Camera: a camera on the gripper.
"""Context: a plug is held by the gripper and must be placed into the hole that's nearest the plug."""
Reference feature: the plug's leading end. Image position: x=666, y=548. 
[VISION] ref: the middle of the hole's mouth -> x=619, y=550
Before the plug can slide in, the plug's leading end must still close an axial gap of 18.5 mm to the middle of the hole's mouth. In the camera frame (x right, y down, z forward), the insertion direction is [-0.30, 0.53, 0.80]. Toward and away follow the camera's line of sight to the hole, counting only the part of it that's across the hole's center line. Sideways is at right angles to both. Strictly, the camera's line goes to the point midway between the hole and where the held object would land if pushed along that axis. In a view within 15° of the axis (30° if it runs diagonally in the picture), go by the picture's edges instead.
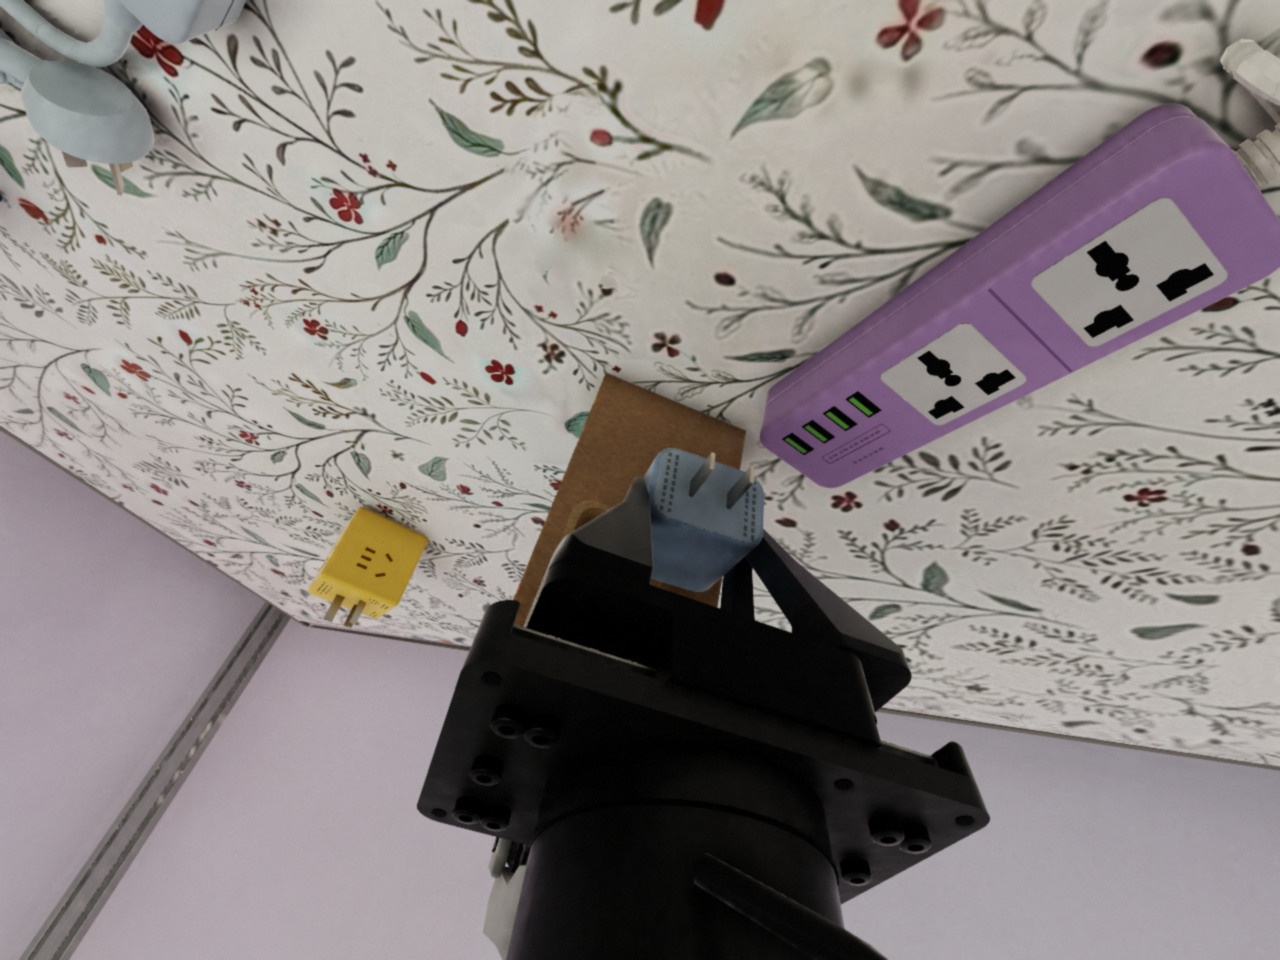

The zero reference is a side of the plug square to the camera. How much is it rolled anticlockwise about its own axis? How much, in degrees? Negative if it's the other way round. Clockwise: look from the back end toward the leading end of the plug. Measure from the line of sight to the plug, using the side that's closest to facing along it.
27

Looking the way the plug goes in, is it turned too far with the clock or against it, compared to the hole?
Against it

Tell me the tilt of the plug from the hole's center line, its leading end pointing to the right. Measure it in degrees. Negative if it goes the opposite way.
0

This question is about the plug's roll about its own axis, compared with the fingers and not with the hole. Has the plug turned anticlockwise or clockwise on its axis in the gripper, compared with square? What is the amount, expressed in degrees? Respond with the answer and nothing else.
2 deg anticlockwise
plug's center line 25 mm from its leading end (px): x=692, y=515
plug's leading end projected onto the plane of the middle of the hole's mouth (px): x=650, y=568
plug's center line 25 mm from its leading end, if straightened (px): x=692, y=516
